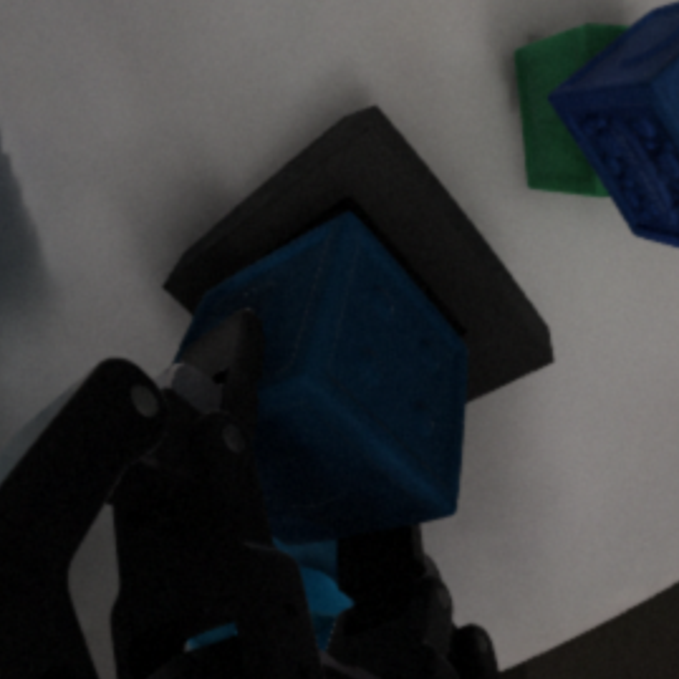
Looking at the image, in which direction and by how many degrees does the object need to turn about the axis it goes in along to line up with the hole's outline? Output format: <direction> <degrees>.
counterclockwise 2.9
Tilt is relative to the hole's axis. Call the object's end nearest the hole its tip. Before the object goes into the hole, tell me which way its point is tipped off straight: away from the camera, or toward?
Toward
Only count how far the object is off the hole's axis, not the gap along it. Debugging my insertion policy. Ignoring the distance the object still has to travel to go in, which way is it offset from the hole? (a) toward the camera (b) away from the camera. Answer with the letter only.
a
